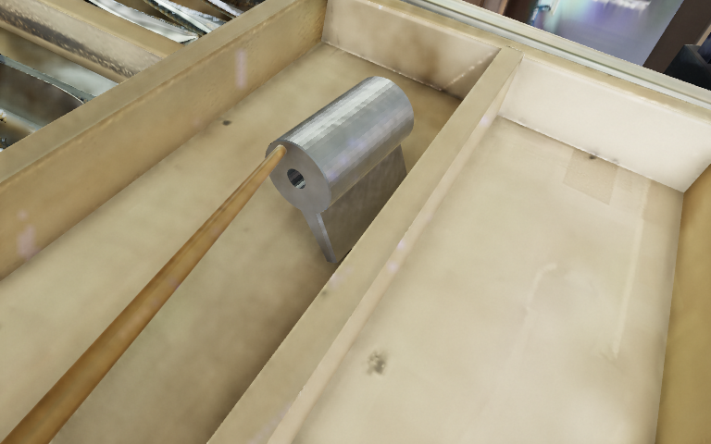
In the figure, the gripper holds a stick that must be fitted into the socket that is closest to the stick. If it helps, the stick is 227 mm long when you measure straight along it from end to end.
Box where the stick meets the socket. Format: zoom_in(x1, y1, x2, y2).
zoom_in(190, 50, 330, 190)
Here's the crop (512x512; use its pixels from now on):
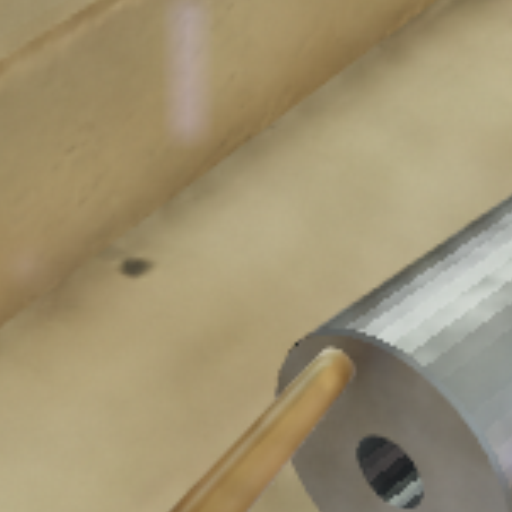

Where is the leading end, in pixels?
(338, 364)

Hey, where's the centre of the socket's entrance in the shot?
(389, 472)

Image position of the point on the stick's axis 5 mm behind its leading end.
(304, 403)

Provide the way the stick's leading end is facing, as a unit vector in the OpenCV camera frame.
[0.45, -0.69, 0.57]

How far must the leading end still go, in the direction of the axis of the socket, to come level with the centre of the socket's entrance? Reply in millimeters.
0.9 mm

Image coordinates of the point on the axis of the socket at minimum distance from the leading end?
(382, 478)

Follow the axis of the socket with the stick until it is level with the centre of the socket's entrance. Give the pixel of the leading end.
(346, 358)

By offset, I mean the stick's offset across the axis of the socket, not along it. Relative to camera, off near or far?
Near

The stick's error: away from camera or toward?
Toward the camera.

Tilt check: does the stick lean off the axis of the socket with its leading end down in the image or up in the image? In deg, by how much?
Up, 11 degrees

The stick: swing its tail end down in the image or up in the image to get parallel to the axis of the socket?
Up

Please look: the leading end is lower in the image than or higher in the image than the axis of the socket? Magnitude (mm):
Higher, 9.3 mm

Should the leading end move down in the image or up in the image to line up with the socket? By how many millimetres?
Down, 9.3 mm
